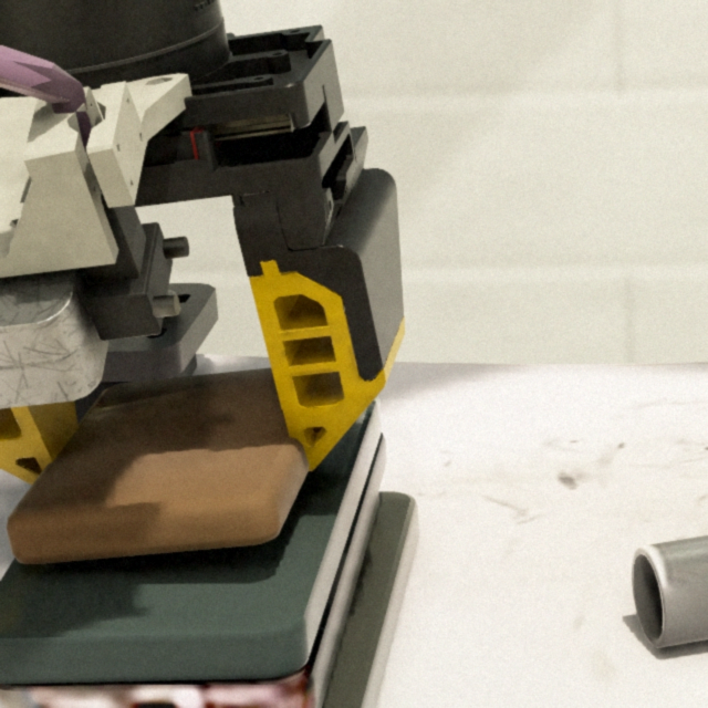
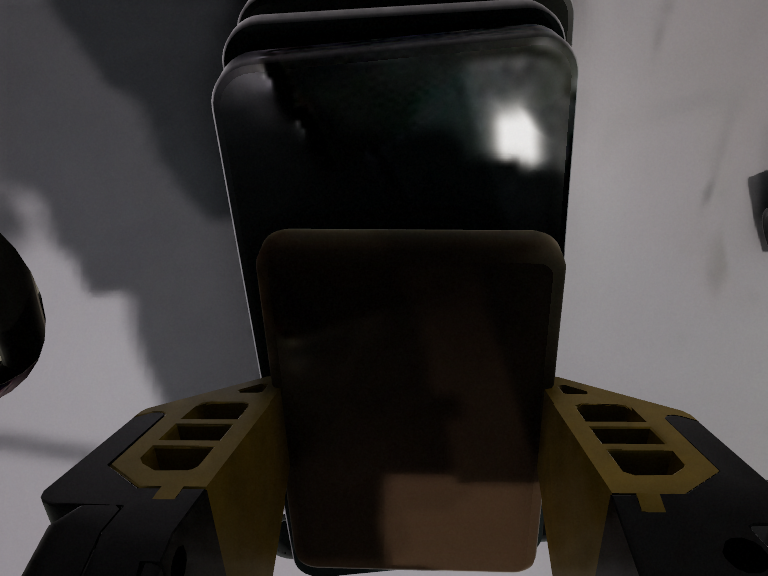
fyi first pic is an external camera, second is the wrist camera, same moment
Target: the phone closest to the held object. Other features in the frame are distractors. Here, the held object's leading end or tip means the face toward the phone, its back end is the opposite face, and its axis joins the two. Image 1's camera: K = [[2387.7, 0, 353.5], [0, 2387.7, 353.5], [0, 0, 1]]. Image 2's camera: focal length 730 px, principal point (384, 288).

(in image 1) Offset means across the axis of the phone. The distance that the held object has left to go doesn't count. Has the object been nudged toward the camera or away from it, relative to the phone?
Toward it
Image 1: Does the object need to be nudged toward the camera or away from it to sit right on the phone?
Away from it
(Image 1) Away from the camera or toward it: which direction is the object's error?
Toward the camera.
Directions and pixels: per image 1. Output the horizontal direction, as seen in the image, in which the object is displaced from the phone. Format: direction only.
left
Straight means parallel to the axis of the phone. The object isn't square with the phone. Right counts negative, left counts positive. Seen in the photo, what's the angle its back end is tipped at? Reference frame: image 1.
5°
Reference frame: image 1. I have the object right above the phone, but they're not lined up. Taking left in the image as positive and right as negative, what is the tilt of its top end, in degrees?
5°
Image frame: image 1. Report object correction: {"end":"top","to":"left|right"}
{"end":"top","to":"right"}
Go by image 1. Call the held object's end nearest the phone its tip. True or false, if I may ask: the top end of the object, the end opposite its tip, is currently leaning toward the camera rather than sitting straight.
False
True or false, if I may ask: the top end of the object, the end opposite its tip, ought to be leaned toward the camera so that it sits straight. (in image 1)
True
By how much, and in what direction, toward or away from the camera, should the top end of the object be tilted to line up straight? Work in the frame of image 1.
2° toward the camera
